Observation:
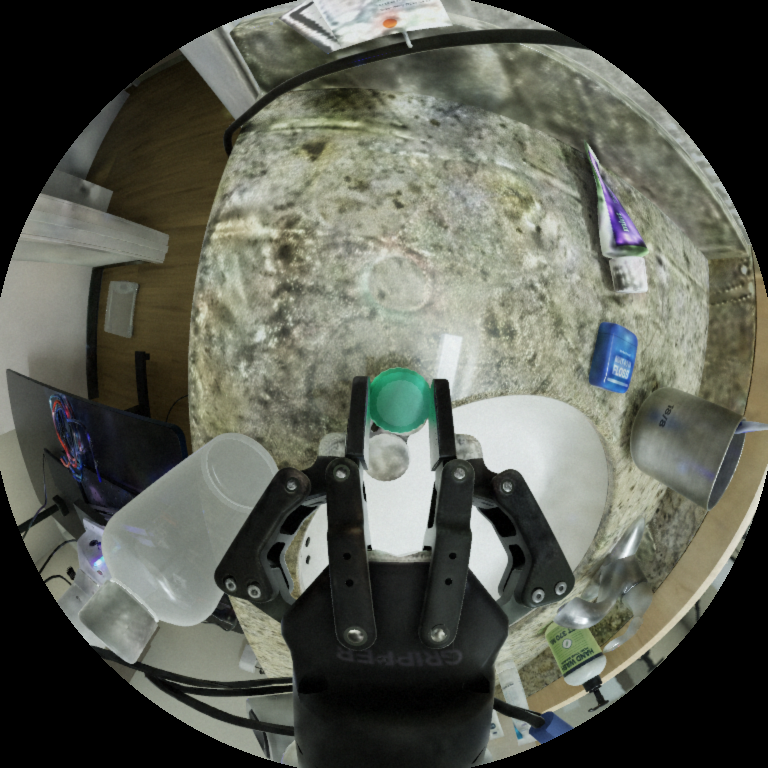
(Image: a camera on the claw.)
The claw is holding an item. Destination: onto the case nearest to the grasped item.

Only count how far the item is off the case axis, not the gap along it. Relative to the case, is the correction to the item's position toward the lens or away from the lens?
Away from the lens
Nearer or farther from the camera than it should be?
nearer
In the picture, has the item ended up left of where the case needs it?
Yes
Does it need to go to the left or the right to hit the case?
right
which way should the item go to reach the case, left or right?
right
